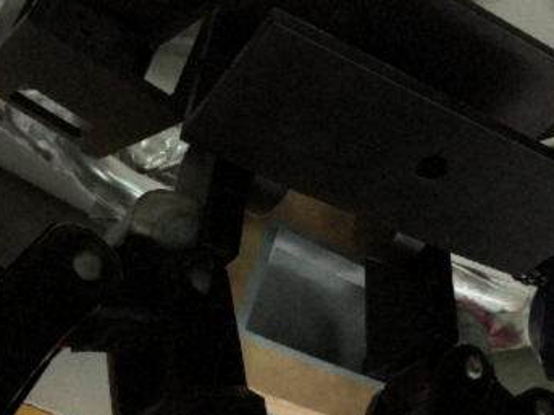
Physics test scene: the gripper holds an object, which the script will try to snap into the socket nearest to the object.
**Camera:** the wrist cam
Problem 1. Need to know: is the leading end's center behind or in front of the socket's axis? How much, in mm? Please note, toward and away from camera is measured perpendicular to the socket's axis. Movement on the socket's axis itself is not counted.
In front, 12.3 mm

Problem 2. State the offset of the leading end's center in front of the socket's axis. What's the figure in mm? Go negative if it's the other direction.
+12.3

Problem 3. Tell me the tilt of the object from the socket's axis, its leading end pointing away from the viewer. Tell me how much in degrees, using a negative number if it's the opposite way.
-3

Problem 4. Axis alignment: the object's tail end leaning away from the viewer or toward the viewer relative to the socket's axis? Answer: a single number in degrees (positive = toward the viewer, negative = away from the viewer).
-3

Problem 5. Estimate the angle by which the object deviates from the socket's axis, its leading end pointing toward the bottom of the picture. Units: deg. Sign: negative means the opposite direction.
+18

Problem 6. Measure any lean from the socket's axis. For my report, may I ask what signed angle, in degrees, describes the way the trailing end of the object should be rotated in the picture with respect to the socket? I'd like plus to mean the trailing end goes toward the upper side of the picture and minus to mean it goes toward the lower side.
-18°

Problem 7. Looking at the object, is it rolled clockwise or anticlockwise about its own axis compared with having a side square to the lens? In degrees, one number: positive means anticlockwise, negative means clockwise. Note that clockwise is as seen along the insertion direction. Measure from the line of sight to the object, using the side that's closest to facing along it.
+35

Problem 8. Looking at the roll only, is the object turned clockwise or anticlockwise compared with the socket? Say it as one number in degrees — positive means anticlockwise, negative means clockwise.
+1

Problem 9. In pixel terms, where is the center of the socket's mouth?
(337, 310)

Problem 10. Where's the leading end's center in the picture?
(302, 214)

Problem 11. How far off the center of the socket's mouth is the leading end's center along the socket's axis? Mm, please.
9.0 mm

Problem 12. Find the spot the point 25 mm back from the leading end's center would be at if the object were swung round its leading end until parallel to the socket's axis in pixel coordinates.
(377, 193)

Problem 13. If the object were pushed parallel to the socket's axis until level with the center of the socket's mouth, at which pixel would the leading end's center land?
(279, 219)

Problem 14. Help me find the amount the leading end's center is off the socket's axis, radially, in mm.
26.2 mm
